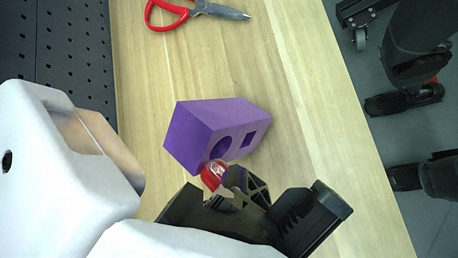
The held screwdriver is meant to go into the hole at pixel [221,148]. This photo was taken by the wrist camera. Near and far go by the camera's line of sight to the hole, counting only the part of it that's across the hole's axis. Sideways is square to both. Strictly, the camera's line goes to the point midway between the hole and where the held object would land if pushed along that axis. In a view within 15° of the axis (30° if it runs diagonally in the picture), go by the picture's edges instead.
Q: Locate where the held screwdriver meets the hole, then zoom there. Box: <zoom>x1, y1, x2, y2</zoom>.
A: <zoom>150, 130, 250, 230</zoom>
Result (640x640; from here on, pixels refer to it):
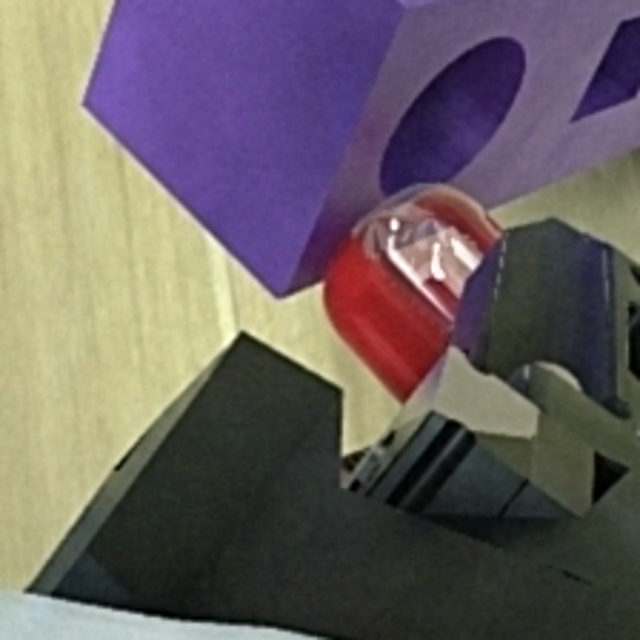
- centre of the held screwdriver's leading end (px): [376, 235]
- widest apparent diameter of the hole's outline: 205 px
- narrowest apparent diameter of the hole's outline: 84 px
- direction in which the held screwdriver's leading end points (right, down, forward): [-0.68, -0.60, 0.43]
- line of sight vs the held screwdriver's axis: 67 degrees
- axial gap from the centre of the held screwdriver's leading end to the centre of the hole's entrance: 1.1 mm
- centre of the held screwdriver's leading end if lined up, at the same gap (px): [460, 126]
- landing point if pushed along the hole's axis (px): [370, 230]

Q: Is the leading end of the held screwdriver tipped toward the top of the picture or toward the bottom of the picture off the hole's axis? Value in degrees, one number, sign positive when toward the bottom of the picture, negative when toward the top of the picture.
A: -3
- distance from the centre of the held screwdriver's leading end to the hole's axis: 16.4 mm
